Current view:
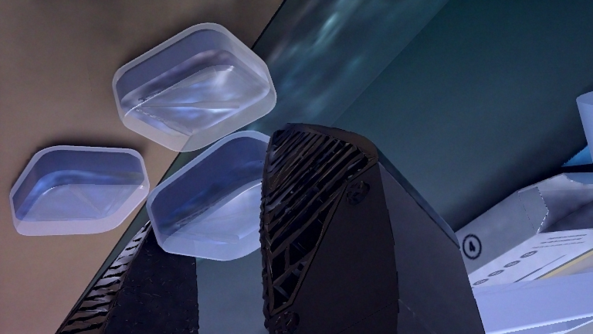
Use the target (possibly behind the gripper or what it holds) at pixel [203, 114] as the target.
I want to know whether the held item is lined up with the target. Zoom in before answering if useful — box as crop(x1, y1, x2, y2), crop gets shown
crop(0, 0, 320, 320)
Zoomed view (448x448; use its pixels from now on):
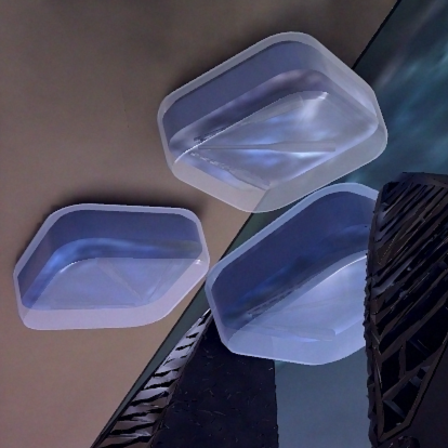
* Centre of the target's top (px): [285, 160]
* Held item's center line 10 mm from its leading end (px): [339, 293]
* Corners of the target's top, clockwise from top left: [156, 173], [315, 83], [401, 149], [261, 223]

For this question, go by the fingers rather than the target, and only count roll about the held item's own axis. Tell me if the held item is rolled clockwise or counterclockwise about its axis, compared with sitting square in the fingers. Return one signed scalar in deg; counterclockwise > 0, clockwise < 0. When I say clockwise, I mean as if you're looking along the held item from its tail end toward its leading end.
0
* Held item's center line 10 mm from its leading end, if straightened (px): [335, 296]
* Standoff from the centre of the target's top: 20.9 mm

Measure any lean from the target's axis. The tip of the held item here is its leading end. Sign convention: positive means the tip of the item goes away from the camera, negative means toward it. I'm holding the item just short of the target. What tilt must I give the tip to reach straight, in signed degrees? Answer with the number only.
-3

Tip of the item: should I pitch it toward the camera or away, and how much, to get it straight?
Toward, 3°

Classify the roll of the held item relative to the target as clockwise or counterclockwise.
Counterclockwise

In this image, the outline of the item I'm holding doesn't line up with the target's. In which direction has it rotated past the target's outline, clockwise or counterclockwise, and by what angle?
Counterclockwise, 7°.

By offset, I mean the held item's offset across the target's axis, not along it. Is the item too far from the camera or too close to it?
Too close to the camera, by 3.1 mm.

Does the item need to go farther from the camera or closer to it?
Farther from the camera, by 3.1 mm.
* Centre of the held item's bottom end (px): [320, 247]
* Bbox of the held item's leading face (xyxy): [184, 168, 443, 309]
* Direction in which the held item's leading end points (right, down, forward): [-0.37, -0.82, 0.43]

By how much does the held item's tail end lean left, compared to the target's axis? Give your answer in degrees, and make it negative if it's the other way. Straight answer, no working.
-4
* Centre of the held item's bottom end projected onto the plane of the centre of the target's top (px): [290, 150]
